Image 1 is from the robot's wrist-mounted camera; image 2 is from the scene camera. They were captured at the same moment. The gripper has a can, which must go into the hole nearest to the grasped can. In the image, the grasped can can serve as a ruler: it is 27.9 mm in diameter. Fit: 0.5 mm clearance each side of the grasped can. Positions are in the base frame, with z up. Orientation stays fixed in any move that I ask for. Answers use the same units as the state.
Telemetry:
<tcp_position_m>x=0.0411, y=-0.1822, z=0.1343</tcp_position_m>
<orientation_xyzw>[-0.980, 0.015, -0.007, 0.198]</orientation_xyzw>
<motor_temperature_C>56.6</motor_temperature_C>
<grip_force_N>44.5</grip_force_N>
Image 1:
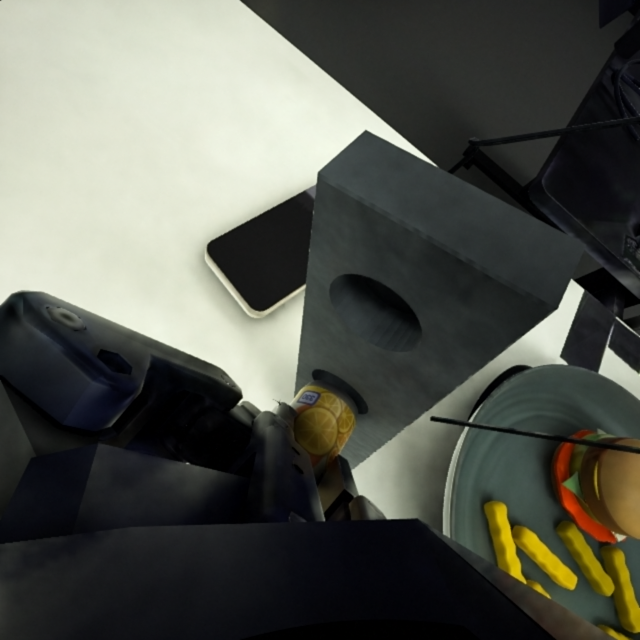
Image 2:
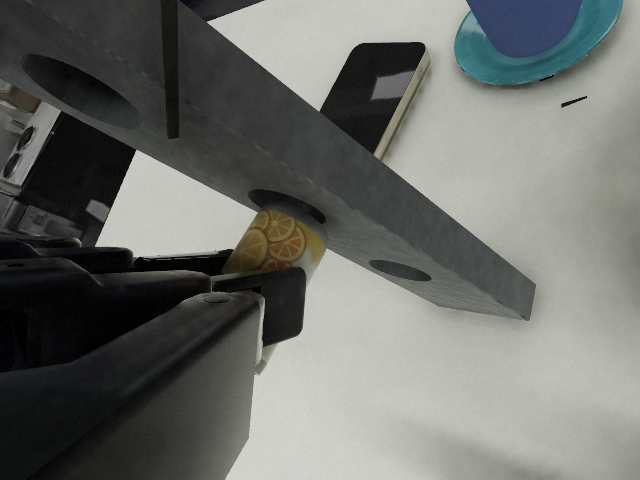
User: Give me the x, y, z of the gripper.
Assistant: x=0.0411, y=-0.1822, z=0.1343
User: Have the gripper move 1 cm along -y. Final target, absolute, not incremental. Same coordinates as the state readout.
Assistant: x=0.0411, y=-0.1922, z=0.1343
